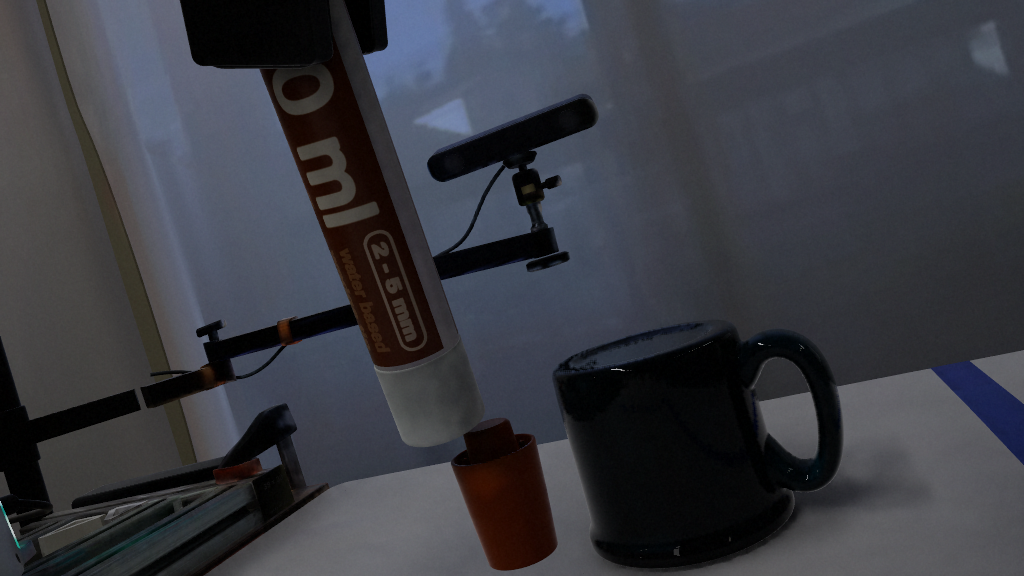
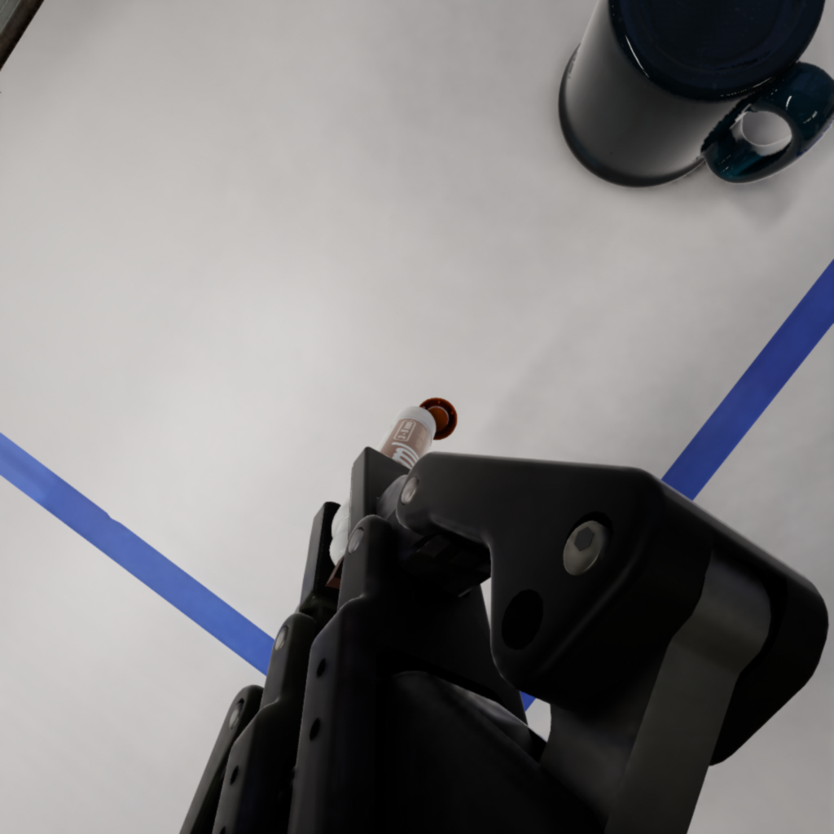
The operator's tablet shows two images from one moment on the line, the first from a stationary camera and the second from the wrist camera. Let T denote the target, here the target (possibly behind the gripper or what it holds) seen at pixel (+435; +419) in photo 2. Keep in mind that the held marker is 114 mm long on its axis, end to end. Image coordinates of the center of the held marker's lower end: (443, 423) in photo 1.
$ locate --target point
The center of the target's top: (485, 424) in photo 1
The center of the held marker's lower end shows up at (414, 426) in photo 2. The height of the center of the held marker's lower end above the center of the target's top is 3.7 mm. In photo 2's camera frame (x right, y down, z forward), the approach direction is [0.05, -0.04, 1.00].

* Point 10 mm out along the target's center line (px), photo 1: (471, 378)
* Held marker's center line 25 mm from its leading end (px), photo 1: (402, 309)
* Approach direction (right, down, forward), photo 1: [0.28, 0.96, 0.03]
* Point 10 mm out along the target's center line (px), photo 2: (435, 420)
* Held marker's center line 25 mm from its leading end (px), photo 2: (405, 446)
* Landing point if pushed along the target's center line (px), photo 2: (415, 425)
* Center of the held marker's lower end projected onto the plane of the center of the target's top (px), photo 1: (449, 440)

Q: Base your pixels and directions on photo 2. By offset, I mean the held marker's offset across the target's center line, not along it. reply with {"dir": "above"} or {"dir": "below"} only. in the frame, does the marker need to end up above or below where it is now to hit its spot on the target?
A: {"dir": "above"}

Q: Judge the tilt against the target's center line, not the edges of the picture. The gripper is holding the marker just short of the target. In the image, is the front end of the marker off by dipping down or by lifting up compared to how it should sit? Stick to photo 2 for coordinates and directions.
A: up

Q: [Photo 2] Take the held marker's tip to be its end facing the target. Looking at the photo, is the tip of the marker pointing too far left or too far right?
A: It's pointing too far right.

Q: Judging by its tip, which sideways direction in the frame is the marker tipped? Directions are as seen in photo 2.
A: Right
